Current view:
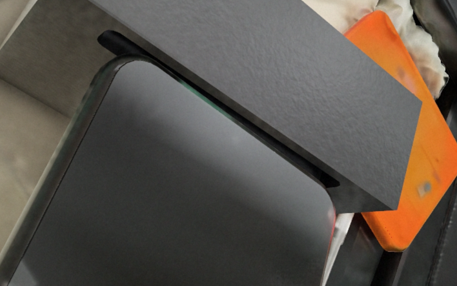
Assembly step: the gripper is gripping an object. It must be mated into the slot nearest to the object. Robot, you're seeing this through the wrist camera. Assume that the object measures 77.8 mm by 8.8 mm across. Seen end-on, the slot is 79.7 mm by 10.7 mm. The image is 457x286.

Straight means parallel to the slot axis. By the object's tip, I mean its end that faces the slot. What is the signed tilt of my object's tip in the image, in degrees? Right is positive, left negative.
-2°

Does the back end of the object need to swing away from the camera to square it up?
Yes

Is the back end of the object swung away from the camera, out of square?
No

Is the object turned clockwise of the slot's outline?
Yes.

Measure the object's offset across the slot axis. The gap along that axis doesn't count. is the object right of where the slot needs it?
yes

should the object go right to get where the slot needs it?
no

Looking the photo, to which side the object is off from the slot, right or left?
Right

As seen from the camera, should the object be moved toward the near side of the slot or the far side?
far

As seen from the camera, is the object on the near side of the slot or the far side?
near

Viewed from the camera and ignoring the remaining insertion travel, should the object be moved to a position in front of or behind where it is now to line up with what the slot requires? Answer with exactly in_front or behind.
behind
